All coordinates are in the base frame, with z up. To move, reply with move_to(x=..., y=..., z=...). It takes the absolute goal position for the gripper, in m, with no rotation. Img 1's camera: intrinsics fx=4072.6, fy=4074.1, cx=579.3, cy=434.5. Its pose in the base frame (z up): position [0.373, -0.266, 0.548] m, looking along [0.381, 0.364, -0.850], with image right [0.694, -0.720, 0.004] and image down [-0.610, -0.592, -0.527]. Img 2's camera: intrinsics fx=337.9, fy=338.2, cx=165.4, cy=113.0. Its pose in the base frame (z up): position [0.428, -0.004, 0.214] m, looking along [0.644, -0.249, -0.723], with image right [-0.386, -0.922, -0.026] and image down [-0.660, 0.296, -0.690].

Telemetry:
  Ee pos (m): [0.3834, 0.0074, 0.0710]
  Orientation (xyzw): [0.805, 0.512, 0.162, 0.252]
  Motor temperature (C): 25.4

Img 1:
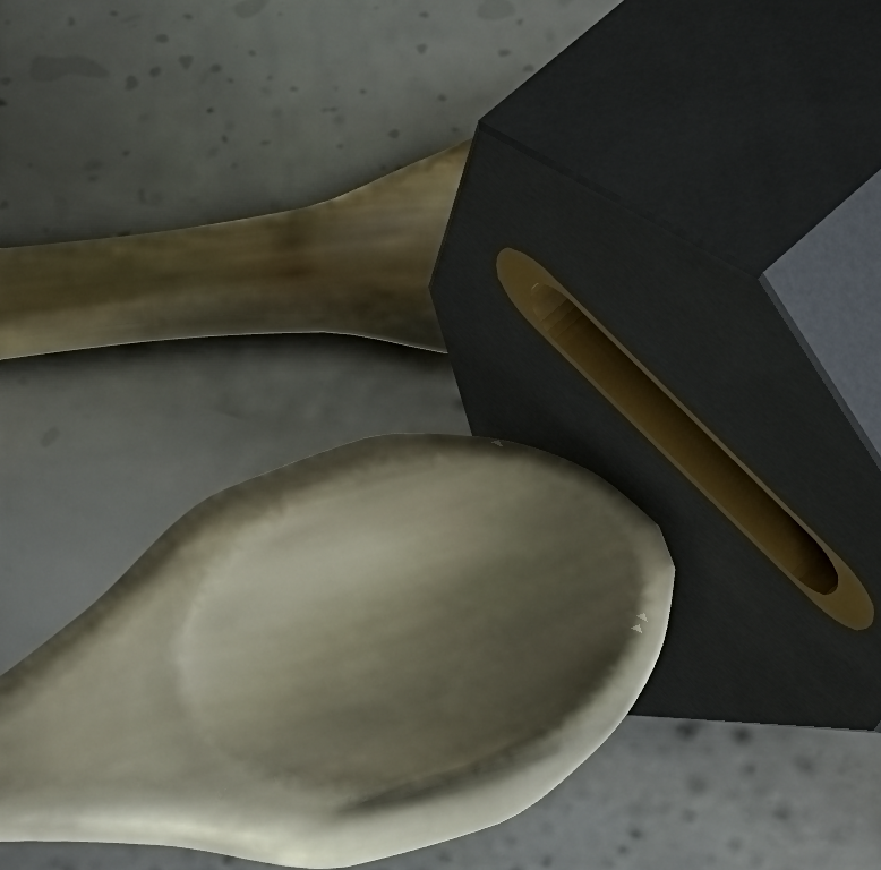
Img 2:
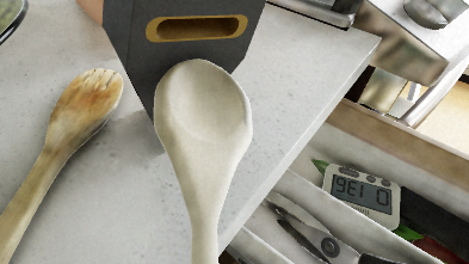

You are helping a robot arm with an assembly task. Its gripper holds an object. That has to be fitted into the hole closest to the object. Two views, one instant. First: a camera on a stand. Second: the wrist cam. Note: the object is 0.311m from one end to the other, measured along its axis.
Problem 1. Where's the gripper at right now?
[0.3834, 0.0074, 0.0710]
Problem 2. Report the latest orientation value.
[0.805, 0.512, 0.162, 0.252]
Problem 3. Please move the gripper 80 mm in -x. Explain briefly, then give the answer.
Now at [0.3834, 0.0074, 0.0710]
Move by [-0.0800, 0.0000, 0.0000]
x: 0.3834 - 0.0800 = 0.3034
y: 0.0074 + 0.0000 = 0.0074
z: 0.0710 + 0.0000 = 0.0710
Answer: move_to(x=0.3034, y=0.0074, z=0.0710)
